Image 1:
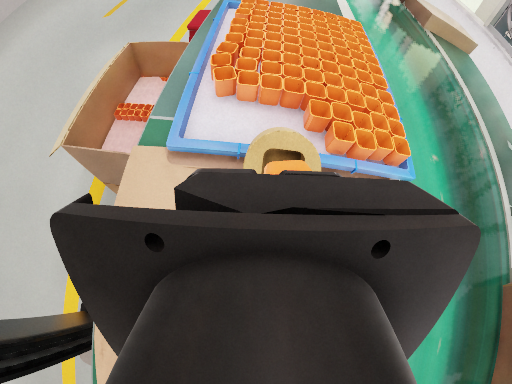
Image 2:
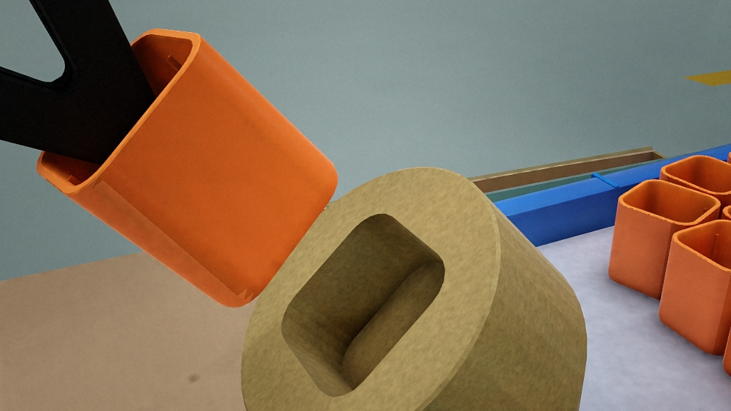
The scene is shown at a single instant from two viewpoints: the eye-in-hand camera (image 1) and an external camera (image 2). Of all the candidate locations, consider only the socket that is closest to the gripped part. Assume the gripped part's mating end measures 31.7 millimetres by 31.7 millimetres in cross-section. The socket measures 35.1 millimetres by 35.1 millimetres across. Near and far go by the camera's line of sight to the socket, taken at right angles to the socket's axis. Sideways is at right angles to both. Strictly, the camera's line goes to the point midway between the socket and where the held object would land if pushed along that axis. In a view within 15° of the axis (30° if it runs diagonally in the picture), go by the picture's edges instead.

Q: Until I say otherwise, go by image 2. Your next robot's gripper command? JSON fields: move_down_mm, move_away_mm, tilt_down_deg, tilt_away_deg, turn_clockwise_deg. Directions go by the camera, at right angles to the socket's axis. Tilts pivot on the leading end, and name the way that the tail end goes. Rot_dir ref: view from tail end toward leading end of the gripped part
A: {"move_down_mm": -0.3, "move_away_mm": 0.6, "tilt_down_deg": 1, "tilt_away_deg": -1, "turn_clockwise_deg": 11}

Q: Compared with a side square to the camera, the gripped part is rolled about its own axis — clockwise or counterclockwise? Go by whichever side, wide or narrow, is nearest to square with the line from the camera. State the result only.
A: counterclockwise

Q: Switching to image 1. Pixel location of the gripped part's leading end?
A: (286, 181)

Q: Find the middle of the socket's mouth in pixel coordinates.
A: (282, 170)

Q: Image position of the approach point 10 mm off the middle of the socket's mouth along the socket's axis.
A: (283, 173)

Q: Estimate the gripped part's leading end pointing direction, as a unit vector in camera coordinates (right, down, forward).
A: [0.05, -0.34, 0.94]

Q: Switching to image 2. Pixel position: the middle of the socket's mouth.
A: (357, 299)

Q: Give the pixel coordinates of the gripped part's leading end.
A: (260, 225)

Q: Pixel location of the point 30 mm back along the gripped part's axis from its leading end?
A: (136, 123)

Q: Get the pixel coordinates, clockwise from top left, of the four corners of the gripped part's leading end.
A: (272, 146), (354, 174), (245, 322), (177, 270)

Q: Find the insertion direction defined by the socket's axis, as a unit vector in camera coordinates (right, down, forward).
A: [0.61, 0.55, 0.57]

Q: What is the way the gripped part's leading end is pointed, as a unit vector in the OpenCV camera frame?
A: [0.61, 0.57, 0.55]

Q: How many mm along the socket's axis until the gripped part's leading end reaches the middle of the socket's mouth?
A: 29 mm

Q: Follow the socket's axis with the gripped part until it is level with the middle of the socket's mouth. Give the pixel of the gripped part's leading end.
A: (358, 301)

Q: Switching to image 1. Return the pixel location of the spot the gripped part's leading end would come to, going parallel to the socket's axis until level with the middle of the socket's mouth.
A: (283, 170)

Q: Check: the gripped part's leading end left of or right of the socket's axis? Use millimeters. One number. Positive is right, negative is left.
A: 0
